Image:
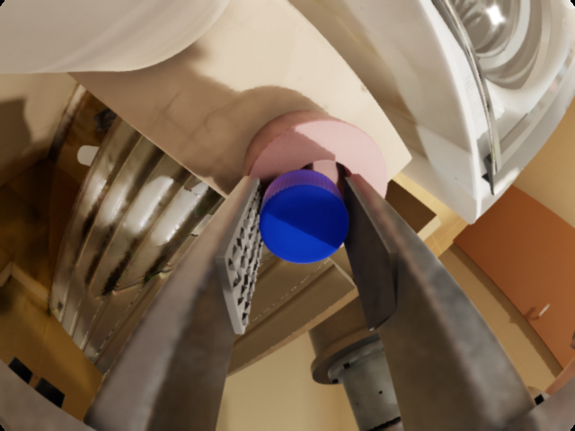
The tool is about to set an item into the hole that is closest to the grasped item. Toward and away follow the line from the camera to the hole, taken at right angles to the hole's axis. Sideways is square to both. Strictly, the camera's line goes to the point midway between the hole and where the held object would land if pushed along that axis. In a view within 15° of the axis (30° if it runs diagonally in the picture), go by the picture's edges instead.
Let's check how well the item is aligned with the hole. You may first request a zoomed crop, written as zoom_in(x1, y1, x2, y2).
zoom_in(180, 100, 370, 290)
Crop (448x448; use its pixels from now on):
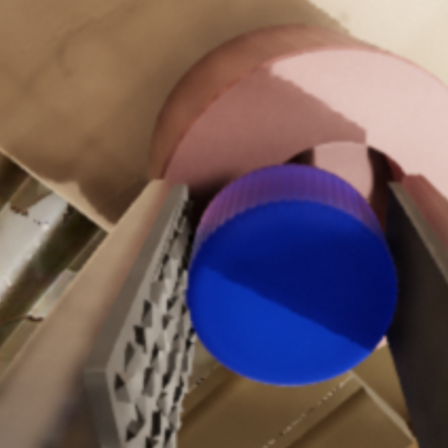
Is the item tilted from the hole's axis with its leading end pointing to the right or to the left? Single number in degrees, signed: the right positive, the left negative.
9
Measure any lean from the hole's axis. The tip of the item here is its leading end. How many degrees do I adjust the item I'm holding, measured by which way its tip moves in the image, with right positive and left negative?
-9°
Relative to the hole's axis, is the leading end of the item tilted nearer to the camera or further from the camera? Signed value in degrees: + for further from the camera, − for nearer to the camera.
8
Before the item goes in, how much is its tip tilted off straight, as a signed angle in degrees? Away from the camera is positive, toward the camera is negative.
+8°
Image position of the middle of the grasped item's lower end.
(288, 253)
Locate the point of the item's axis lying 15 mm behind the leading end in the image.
(291, 299)
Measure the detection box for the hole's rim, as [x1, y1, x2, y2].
[246, 141, 415, 302]
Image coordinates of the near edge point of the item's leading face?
(242, 174)
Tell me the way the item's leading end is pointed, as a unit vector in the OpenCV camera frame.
[0.03, -0.47, 0.88]
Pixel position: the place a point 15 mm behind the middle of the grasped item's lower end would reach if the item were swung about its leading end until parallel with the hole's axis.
(313, 302)
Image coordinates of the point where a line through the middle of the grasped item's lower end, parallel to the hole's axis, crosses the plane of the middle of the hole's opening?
(280, 236)
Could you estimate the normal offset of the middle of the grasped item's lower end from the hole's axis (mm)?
10.0 mm
